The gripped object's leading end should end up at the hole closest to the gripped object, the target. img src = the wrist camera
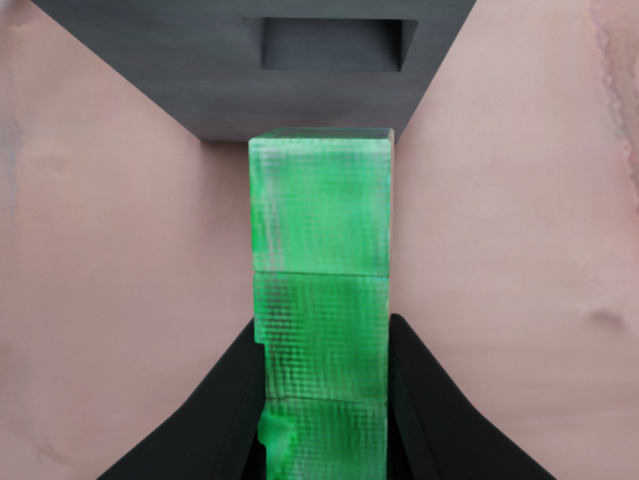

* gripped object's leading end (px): (327,132)
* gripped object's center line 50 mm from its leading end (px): (329,424)
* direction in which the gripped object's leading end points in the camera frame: [-0.01, -0.98, -0.19]
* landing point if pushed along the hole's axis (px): (328,70)
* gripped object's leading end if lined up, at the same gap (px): (328,118)

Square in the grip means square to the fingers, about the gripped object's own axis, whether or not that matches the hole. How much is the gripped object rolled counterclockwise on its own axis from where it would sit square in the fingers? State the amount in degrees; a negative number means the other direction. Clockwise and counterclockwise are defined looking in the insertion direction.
7

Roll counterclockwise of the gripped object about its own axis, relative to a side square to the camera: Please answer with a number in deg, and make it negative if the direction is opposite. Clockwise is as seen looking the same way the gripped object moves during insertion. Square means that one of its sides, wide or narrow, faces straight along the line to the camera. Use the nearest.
8

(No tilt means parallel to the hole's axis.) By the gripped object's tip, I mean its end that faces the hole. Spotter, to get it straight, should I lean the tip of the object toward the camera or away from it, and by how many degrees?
Away from the camera, 16°

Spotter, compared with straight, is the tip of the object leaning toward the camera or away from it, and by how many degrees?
Toward the camera, 16°

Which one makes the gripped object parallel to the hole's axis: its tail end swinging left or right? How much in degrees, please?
left, 2 deg

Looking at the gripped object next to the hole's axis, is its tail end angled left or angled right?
right

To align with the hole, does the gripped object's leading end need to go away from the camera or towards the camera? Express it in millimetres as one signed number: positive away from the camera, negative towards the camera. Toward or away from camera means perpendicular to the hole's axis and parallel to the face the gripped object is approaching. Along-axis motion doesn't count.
-10.3

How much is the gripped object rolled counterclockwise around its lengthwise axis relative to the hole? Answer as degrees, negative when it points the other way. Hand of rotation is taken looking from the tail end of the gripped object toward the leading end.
7

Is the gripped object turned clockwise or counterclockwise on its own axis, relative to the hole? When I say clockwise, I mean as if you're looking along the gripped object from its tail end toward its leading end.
counterclockwise
